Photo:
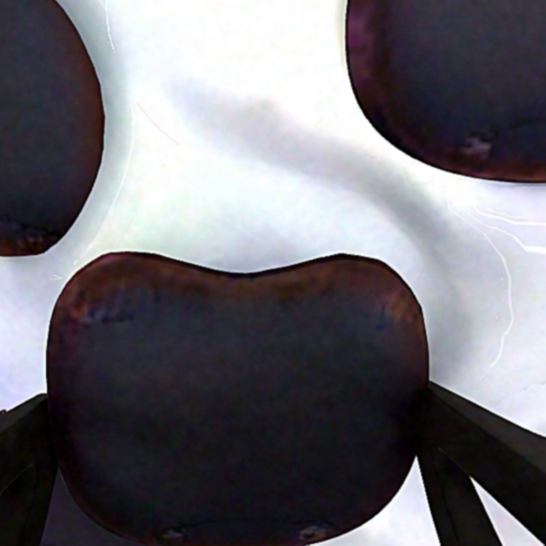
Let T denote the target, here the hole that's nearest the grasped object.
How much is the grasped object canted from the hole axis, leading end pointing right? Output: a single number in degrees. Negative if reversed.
-10
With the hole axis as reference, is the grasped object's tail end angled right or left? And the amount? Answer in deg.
10° right
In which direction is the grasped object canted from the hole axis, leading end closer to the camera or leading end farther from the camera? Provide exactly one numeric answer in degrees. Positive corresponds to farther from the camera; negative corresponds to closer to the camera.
5
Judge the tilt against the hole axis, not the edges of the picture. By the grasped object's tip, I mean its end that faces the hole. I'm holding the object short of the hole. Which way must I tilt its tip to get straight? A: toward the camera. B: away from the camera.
A
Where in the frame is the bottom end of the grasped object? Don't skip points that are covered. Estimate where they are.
[237, 406]
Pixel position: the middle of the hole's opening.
[306, 337]
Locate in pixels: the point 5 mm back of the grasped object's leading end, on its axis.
[237, 422]
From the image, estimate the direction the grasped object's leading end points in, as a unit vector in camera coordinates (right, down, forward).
[-0.05, -0.40, 0.92]
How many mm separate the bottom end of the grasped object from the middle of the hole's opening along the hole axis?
26.4 mm
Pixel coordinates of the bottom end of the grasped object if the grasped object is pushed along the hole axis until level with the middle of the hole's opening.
[256, 332]
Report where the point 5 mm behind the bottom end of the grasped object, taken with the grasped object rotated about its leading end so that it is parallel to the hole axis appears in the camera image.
[232, 423]
